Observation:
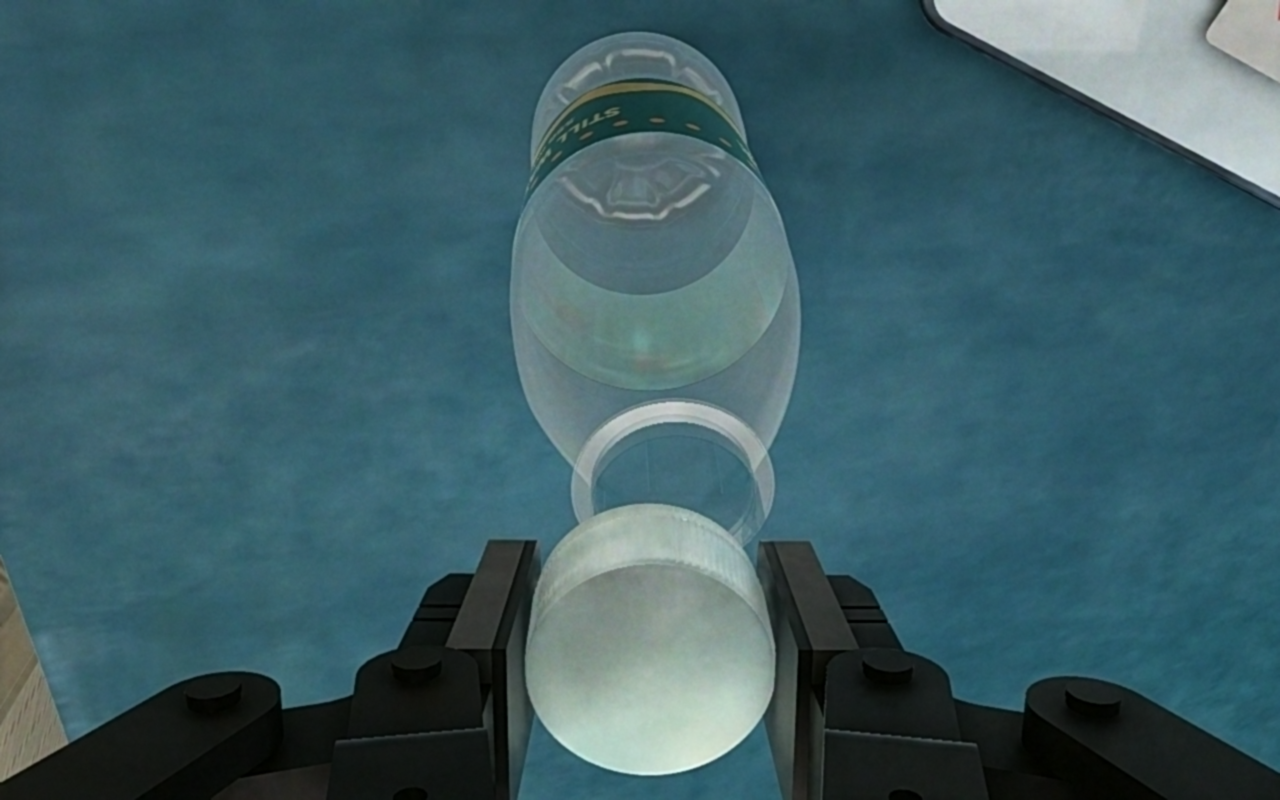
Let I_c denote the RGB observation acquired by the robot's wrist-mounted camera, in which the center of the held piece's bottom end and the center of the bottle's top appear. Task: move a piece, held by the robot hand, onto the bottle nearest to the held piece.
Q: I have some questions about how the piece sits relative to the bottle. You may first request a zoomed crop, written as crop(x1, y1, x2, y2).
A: crop(460, 330, 930, 800)
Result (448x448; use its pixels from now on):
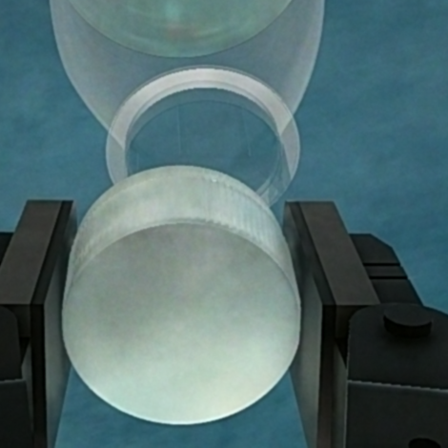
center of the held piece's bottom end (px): [179, 261]
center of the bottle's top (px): [209, 218]
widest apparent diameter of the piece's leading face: 214 px
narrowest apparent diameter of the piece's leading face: 185 px
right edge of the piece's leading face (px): [286, 253]
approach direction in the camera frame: [-0.03, -0.48, 0.88]
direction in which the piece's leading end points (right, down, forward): [-0.01, -0.35, 0.94]
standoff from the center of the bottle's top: 6.1 mm
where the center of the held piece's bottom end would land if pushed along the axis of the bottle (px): [177, 234]
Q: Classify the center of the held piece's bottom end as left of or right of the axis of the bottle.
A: left
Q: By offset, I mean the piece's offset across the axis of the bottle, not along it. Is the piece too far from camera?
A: Yes
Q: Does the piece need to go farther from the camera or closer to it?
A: Closer to the camera, by 2.6 mm.
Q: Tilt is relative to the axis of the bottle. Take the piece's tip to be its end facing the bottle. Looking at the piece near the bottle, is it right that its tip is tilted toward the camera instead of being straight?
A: No
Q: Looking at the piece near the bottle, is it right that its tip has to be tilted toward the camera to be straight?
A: Yes
